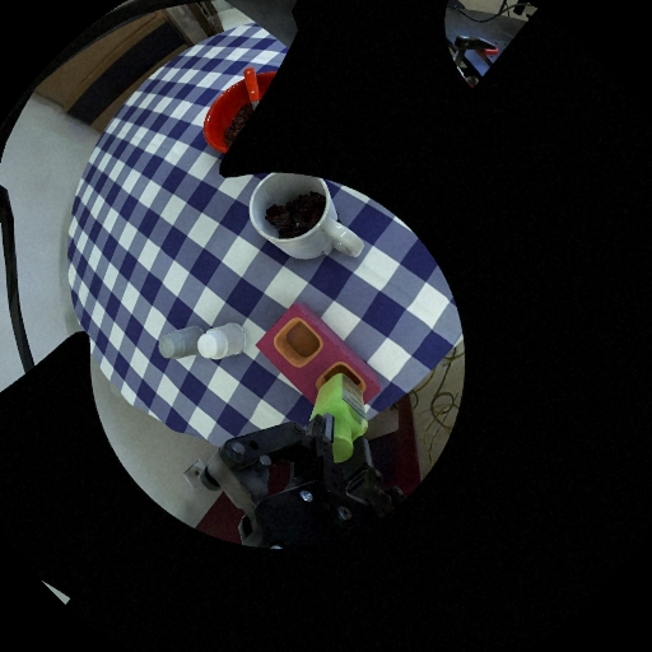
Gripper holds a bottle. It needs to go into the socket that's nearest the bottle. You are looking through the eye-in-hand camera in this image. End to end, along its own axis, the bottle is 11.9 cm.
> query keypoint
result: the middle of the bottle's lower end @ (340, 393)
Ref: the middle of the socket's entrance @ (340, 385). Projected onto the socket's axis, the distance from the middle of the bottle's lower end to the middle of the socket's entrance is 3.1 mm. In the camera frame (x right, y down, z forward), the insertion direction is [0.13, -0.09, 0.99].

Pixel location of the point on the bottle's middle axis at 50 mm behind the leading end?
(339, 412)
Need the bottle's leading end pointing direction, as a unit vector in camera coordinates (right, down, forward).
[0.06, -0.11, 0.99]
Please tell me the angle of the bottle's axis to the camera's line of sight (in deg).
21°
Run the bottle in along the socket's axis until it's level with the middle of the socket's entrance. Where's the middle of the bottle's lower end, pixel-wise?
(340, 392)
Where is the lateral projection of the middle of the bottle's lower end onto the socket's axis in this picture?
(340, 386)
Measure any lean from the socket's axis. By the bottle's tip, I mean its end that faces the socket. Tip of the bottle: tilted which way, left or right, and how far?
4° to the left
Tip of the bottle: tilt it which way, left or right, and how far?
4° to the right
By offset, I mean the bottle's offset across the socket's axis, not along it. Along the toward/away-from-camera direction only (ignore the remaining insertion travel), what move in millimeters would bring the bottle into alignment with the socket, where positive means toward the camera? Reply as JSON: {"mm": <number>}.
{"mm": 7.5}
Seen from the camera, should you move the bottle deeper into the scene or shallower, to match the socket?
Shallower
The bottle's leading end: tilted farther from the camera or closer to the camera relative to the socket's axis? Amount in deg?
0°
